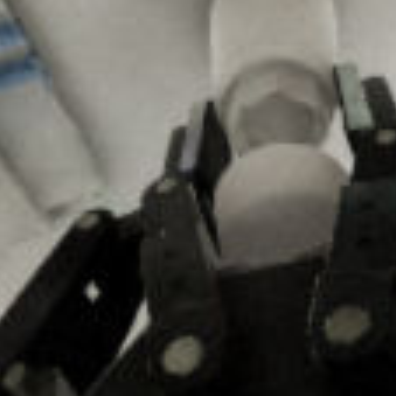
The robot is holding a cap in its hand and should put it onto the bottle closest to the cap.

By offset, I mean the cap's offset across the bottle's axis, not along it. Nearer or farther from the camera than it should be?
nearer
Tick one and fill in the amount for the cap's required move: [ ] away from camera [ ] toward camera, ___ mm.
Away from camera, 2.0 mm
